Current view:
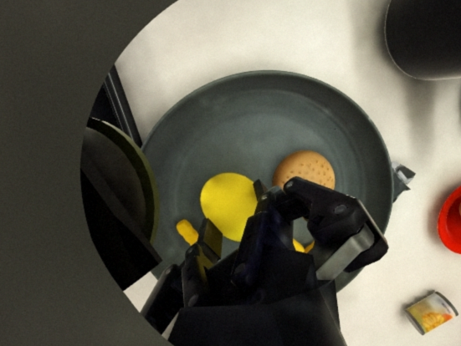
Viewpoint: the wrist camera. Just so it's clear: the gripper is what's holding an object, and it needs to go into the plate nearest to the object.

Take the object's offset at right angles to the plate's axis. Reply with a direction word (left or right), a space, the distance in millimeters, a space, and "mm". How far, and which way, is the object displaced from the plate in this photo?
left 25.4 mm
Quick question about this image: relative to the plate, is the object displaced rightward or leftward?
It's displaced leftward.
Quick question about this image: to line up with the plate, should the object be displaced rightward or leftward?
It should be displaced rightward.
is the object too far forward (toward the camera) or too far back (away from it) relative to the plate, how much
too far forward, 17.0 mm
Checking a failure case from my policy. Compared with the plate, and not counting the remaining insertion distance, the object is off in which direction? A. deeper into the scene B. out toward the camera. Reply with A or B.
B
